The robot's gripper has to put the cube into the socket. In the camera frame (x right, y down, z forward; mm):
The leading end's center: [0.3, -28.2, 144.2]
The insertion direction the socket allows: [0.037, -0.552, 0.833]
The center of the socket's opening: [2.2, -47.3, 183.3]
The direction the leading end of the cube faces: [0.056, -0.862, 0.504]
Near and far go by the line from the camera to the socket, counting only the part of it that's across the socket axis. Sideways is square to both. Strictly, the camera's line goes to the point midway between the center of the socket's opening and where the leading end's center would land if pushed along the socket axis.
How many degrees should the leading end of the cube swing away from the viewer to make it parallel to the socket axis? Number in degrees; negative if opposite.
+26.1
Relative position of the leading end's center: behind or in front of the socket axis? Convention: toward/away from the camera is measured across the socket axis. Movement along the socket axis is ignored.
in front
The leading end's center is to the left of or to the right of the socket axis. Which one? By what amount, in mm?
left, 0.7 mm
